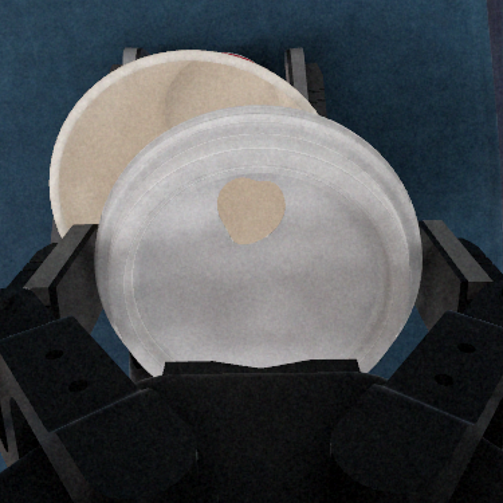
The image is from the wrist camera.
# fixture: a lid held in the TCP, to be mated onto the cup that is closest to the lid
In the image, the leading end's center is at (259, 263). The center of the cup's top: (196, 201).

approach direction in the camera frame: [-0.01, -0.34, 0.94]
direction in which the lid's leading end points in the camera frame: [-0.02, -0.34, 0.94]

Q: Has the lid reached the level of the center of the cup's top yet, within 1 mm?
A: no
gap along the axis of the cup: 11.1 mm
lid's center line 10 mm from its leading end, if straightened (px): (258, 283)
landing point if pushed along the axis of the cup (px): (259, 244)

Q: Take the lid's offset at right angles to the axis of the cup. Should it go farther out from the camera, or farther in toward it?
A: Farther in toward the camera, 10.2 mm.

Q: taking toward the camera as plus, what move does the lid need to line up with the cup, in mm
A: +10.2 mm
